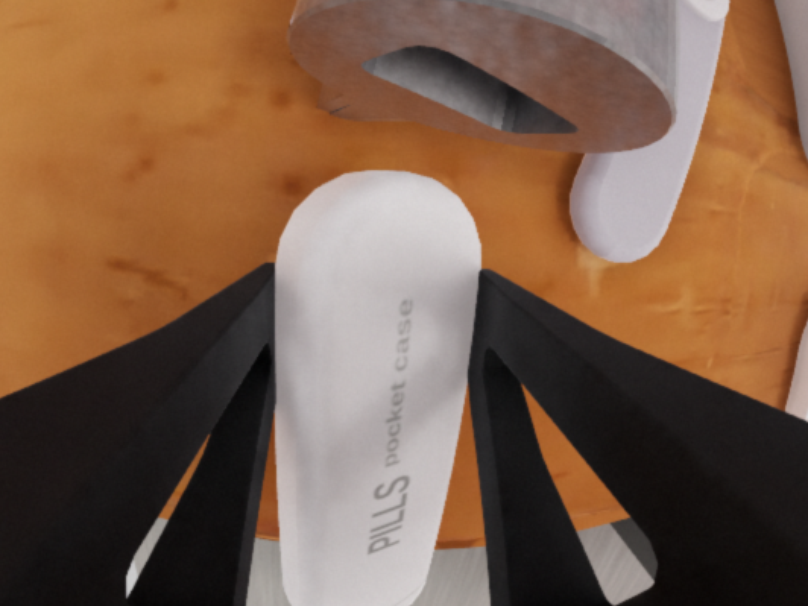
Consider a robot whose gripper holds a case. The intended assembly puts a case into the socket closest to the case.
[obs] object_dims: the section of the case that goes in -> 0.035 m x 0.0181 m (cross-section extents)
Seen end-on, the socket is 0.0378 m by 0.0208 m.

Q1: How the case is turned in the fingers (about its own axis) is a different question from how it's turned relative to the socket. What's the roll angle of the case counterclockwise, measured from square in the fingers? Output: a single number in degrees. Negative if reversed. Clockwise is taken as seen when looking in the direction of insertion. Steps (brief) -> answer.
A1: Across its leading end, its midline runs from x=352, y=168 to x=420, y=172
Square in the fingers, that would run from x=347, y=168 to x=427, y=172
So it's rolled about 29° clockwise
Answer: -29

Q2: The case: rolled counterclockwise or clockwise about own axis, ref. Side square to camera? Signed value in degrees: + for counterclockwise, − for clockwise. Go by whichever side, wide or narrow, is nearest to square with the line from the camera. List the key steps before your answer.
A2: Across its leading end, its midline runs from x=352, y=168 to x=420, y=172
Square to the camera, that would run from x=348, y=168 to x=428, y=172
So it's rolled about 33° clockwise
Answer: -33

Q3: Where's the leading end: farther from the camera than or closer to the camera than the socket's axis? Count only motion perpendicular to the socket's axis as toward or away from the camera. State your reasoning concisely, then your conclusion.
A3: Leading end at x=388, y=170, socket at x=477, y=98
Gap along the axis ≈ 15.1 mm
Pushed straight in, it lands at x=408, y=86
Its miss has a component of 3.6 px farther from the camera
Scale that way ≈ 1.69 px/mm
Offset = 3.6 / 1.69 = 2.1 mm
Answer: farther

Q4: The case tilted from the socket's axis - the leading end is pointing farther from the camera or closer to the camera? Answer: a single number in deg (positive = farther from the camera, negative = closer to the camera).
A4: -5

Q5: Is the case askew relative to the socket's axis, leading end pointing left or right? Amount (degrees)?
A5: 10 deg left

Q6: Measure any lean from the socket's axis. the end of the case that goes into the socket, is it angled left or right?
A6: left

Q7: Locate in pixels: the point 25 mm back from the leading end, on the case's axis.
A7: x=379, y=314

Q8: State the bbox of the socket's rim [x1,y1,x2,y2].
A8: [351, 40, 588, 133]

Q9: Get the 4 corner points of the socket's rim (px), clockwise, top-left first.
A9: x=351, y=66, x=427, y=40, x=588, y=133, x=505, y=133

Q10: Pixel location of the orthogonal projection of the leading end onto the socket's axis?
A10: x=458, y=186
